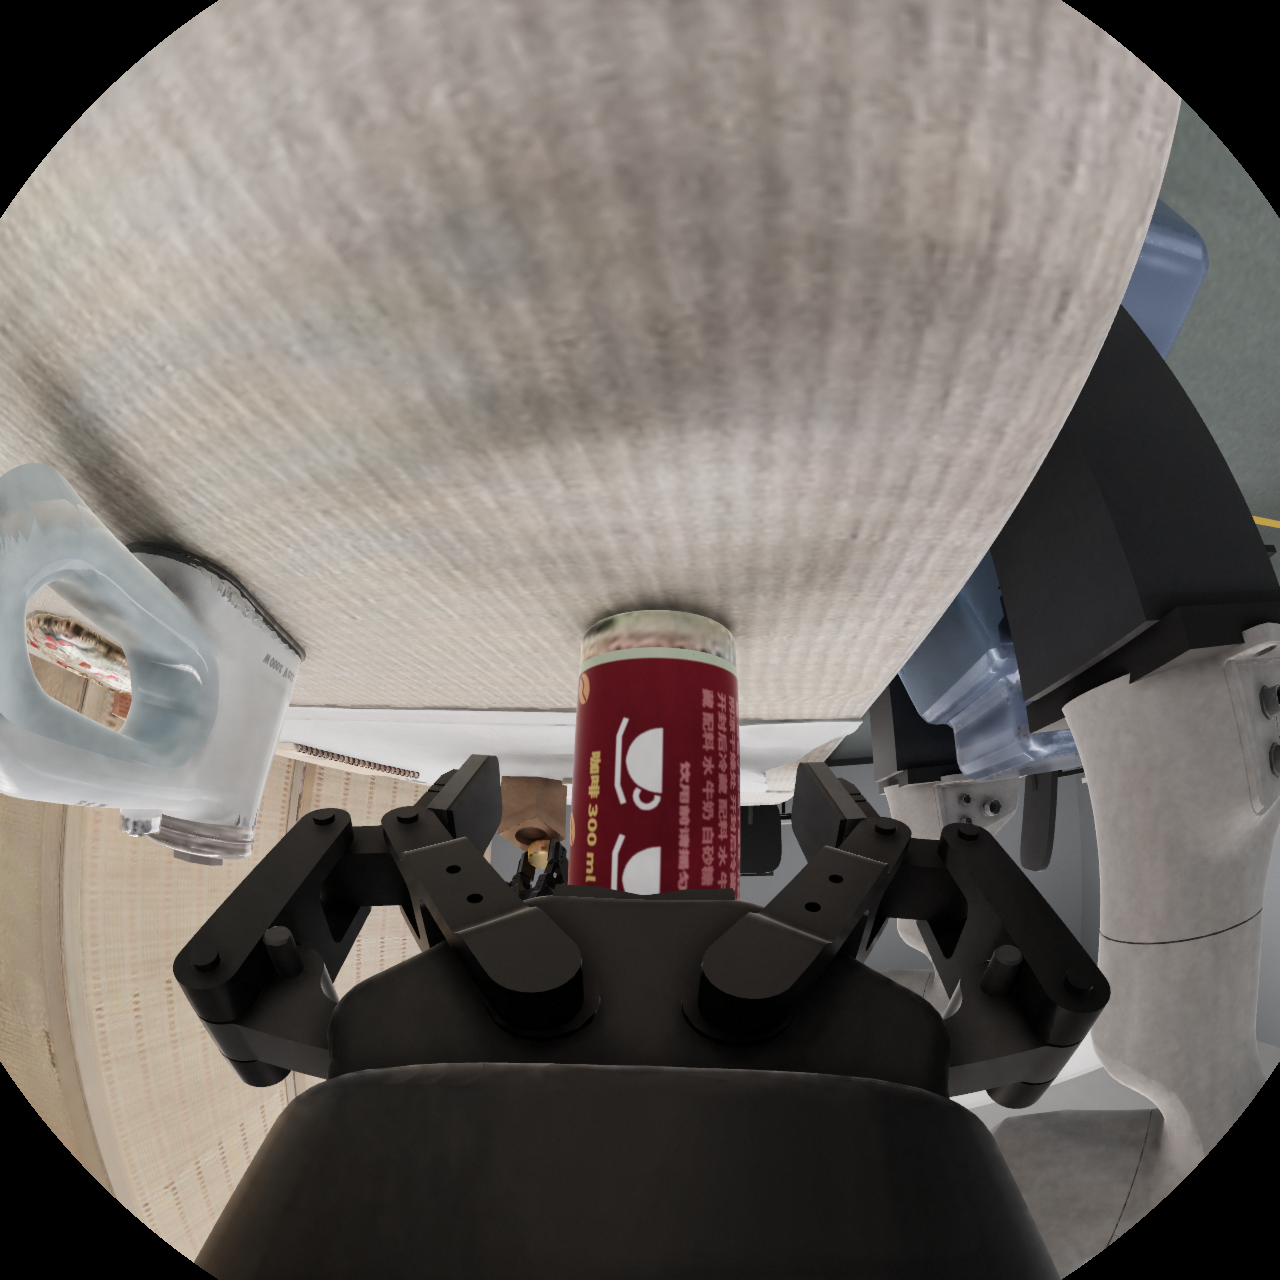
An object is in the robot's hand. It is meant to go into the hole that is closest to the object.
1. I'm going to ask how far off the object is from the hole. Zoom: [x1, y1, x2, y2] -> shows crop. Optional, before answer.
[490, 780, 600, 890]
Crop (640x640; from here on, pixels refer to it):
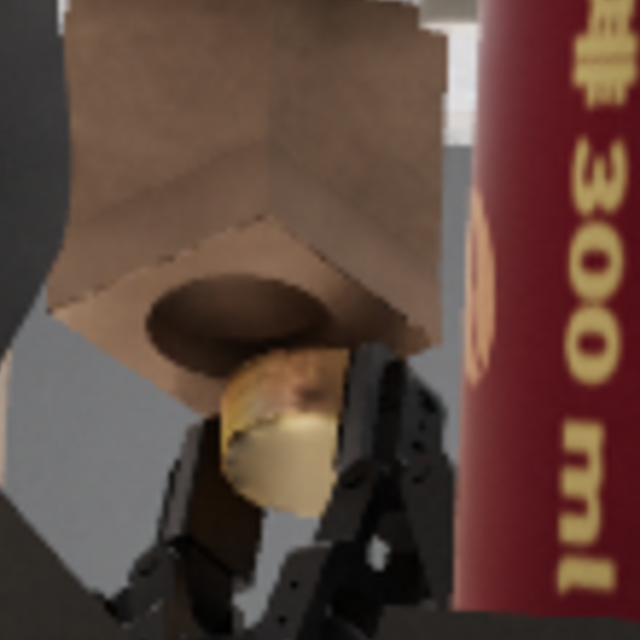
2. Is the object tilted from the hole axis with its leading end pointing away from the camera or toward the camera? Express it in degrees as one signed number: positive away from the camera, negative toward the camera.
3
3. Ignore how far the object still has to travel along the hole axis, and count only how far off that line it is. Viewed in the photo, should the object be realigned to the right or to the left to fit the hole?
Left
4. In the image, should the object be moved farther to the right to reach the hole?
No
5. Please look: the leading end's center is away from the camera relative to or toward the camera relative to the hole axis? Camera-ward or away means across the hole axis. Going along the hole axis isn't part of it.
Away
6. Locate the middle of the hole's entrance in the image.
(241, 329)
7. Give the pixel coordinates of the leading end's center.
(313, 400)
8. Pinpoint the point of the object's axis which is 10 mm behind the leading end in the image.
(313, 437)
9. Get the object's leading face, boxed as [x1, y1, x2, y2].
[221, 346, 406, 452]
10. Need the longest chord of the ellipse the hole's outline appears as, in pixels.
191 px
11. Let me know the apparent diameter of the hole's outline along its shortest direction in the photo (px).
106 px
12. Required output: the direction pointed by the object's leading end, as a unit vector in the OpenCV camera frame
[-0.12, -0.52, 0.84]
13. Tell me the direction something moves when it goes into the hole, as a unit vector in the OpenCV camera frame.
[-0.13, -0.57, 0.82]
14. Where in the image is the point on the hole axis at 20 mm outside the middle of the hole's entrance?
(240, 405)
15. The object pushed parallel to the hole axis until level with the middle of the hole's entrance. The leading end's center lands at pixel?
(313, 380)
